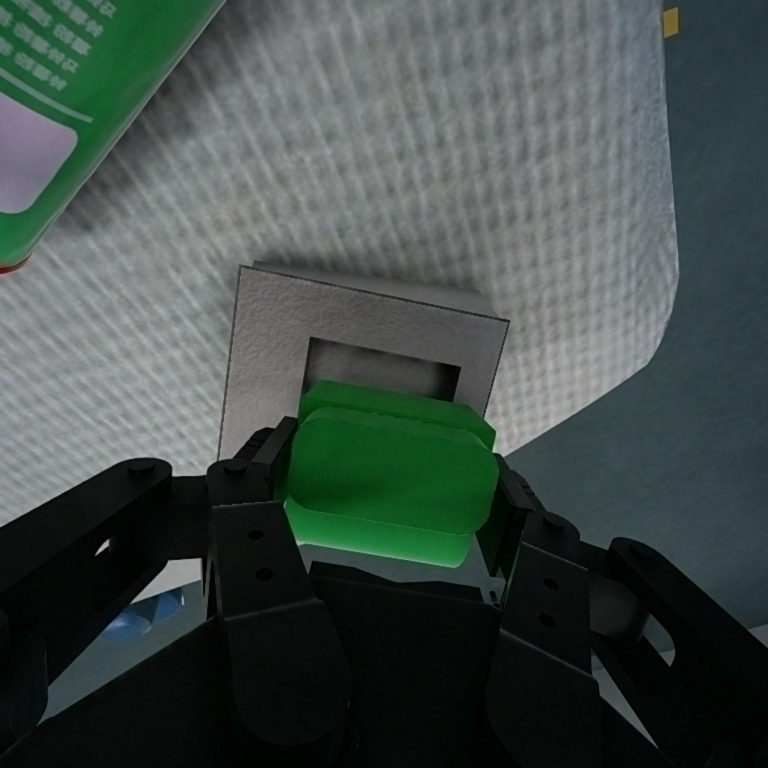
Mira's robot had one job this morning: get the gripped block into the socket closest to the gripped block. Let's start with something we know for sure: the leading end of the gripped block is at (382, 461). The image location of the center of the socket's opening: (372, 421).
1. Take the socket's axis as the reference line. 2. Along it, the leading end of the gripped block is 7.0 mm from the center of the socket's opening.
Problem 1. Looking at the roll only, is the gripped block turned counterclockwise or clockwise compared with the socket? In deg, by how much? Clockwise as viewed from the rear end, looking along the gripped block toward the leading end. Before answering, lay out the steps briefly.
Across its leading end, its midline runs from (309, 448) to (455, 473)
Matched to the socket, that would run from (310, 447) to (454, 474)
So it's rolled about 1° counterclockwise
So: 1° counterclockwise
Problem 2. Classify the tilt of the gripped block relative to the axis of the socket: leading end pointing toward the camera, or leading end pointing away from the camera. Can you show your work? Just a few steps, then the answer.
If it were straight, the gripped block would be seen about 24° from end-on
It's seen about 20° from end-on
Its rear end leans 24 - 20 = 4° toward the camera, so its leading end points away from the camera
So: Away
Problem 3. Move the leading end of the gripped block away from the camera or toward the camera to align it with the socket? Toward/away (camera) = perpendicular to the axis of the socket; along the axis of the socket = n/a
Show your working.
Leading end at (382, 461), socket at (372, 421)
Gap along the axis ≈ 7.0 mm
Pushed straight in, it lands at (383, 454)
Its miss has a component of 32.6 px away from the camera
Scale that way ≈ 2.23 px/mm
Offset = 32.6 / 2.23 = 14.6 mm
So: Toward
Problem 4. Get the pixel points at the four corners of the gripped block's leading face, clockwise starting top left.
(320, 378), (470, 405), (441, 538), (299, 514)
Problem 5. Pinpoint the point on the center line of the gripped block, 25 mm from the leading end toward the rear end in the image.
(383, 485)
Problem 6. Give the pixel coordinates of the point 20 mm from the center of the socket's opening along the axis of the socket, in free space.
(370, 438)
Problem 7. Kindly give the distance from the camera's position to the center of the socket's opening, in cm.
16.8 cm
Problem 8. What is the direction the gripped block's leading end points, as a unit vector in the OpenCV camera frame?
[-0.01, -0.15, 0.99]
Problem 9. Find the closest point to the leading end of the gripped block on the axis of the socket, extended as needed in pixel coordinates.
(371, 426)
